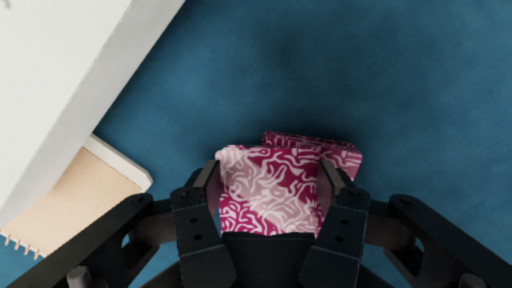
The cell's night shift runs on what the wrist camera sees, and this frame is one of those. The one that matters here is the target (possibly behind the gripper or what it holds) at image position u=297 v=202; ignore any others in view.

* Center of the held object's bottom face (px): x=270, y=214
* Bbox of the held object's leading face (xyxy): [222, 144, 322, 276]
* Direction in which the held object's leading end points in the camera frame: [0.05, -0.22, 0.97]
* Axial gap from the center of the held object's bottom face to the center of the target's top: 12.8 mm
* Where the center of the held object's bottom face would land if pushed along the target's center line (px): x=271, y=200

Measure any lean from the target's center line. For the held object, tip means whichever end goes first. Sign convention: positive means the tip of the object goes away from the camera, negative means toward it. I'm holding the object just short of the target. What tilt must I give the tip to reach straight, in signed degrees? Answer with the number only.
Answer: -15.4

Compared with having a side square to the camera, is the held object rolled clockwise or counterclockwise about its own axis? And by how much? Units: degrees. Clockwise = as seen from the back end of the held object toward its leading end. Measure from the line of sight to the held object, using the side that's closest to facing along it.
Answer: 1.5° clockwise

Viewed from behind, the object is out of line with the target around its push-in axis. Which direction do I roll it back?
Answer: Clockwise

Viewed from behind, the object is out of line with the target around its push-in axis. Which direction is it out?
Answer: Counterclockwise
